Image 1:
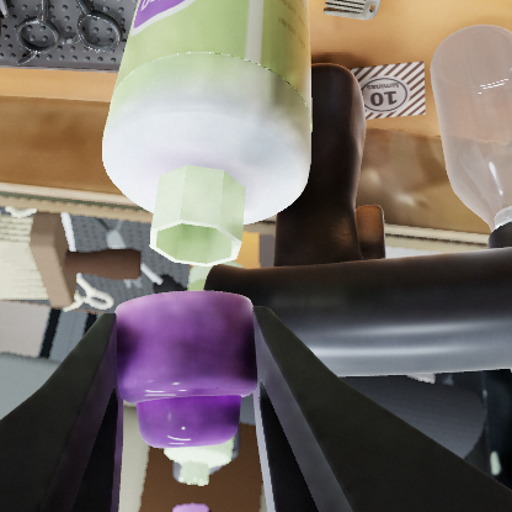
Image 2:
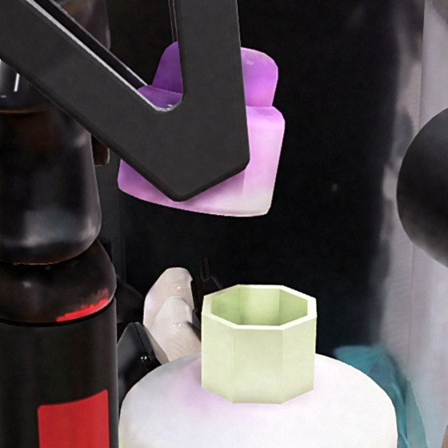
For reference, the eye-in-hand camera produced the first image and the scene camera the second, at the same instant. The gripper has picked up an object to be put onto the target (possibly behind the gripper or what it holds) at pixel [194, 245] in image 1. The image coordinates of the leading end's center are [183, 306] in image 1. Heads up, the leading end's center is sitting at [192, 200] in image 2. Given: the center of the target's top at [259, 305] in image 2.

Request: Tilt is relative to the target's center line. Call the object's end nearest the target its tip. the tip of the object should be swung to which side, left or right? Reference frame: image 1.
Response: right
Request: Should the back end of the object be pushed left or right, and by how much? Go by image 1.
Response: Left, 11.0°
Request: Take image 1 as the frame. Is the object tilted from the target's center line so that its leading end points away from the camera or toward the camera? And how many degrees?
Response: Toward, 9.7°
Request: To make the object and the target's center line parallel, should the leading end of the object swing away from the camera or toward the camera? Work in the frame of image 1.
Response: Away
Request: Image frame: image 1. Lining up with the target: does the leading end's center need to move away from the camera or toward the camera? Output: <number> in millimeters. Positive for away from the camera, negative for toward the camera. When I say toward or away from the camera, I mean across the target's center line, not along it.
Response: 12.1
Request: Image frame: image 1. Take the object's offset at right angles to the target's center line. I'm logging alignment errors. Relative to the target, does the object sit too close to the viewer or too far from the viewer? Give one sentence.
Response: It sits too close to the viewer.
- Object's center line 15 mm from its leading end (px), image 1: [187, 381]
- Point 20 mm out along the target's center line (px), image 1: [183, 325]
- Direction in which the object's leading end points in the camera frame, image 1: [-0.05, -0.92, 0.38]
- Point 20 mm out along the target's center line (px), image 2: [260, 202]
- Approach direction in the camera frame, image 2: [0.00, 0.92, 0.40]
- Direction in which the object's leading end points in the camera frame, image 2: [-0.17, 0.96, 0.21]
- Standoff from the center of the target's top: 20.5 mm
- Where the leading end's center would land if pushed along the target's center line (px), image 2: [193, 306]
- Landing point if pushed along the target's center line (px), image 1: [195, 218]
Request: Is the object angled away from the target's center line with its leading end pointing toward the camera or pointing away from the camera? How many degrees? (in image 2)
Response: Toward, 11.1°
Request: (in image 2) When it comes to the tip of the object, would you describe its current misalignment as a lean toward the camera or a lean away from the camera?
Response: Toward
